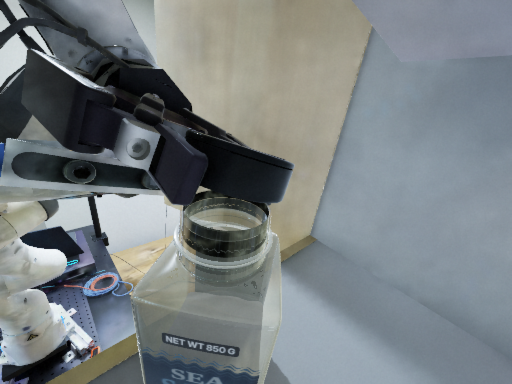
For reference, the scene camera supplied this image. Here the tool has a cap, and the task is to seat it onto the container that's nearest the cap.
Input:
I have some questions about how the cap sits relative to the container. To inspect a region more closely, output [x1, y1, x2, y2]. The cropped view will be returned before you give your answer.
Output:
[130, 100, 290, 260]
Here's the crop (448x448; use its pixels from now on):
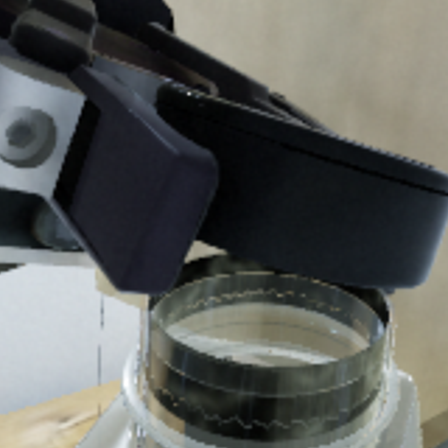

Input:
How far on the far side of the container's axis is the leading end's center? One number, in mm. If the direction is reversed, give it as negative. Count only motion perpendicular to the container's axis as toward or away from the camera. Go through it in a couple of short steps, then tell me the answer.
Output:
Leading end at [287, 233], container at [273, 297]
Gap along the axis ≈ 13.6 mm
Pushed straight on, it lands at [281, 297]
Its miss has a component of 0.8 px farther from the camera
Scale that way ≈ 2.38 px/mm
Offset = 0.8 / 2.38 = 0.3 mm
=> 0.3

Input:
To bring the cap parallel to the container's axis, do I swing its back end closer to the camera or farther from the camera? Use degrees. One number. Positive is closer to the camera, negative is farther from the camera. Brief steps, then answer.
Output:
Leading end at [287, 233]
10 mm back along its center line: [302, 181]
If it were straight, that would be at [292, 181]
The difference has a component of 2.4 px farther from the camera
At about 1.46 px/mm, that's 2.4 / 1.46 = 1.6 mm
Its back end leans asin(1.6 / 10) = 9° that way, so its leading end points closer to the camera
=> 9

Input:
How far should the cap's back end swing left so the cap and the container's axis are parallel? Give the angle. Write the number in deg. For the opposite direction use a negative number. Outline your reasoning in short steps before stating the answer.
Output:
Leading end at [287, 233]
10 mm back along its center line: [302, 181]
If it were straight, that would be at [292, 181]
The difference has a component of 10.0 px right
At about 5.55 px/mm, that's 10.0 / 5.55 = 1.8 mm
Its back end leans asin(1.8 / 10) = 10° that way, so its leading end points left
=> 10
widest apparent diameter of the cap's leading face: 306 px
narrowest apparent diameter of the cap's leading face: 59 px
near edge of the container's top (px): [265, 372]
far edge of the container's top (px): [279, 249]
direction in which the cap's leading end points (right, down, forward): [-0.30, 0.93, 0.20]
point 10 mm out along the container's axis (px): [278, 250]
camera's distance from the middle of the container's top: 10.6 cm
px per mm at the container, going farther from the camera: 2.4
